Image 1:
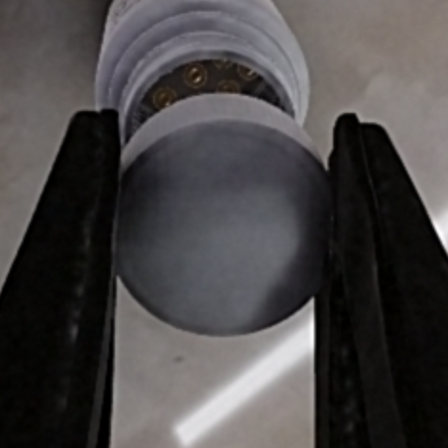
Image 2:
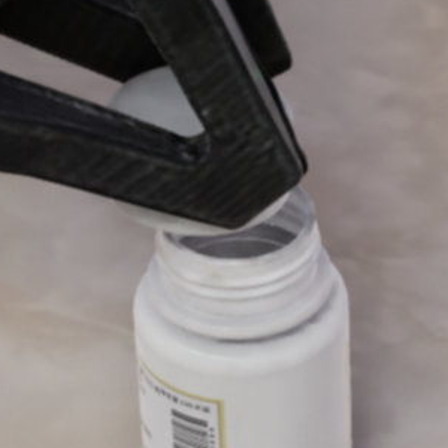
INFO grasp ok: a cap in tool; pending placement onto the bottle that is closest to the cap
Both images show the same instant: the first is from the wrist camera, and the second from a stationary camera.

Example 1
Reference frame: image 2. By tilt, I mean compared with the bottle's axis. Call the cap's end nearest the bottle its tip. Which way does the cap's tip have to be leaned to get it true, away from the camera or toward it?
Away
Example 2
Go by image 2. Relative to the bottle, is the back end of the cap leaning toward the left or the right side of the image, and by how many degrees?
Toward the right side, 4 degrees
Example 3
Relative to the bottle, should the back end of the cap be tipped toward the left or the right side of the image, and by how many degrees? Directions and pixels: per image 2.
Toward the left side, 4 degrees
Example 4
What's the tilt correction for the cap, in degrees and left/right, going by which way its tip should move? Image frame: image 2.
4° right
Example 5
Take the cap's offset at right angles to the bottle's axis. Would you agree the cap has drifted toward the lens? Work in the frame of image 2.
Yes
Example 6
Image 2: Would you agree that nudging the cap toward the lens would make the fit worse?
Yes
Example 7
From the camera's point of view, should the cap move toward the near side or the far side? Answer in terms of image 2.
Toward the far side.
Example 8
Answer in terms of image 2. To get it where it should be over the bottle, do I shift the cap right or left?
right
